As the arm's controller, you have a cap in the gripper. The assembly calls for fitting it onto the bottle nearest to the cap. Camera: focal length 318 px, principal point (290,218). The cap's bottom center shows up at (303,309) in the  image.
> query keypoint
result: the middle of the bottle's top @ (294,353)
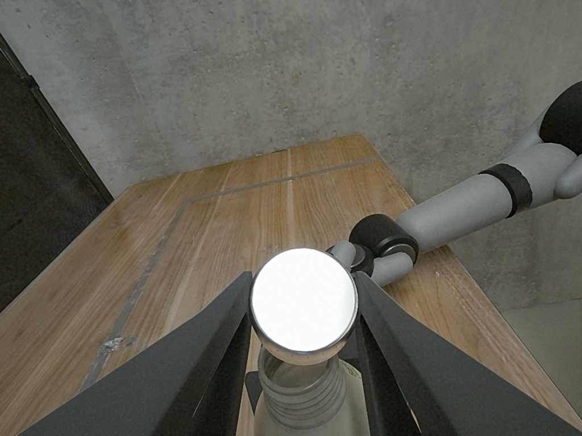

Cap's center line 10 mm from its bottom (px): (303,301)
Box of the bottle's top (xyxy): [256, 322, 333, 392]
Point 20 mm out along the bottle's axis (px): (283,322)
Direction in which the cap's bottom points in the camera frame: [0.03, 0.53, 0.85]
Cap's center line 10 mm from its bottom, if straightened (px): (297,290)
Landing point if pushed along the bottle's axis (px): (315,352)
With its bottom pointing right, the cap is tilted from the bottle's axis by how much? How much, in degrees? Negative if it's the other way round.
-3.5
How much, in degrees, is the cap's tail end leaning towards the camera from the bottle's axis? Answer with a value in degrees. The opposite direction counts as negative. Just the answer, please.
28.9
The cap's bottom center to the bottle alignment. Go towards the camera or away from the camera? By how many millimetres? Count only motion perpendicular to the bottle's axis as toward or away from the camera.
2.7 mm away
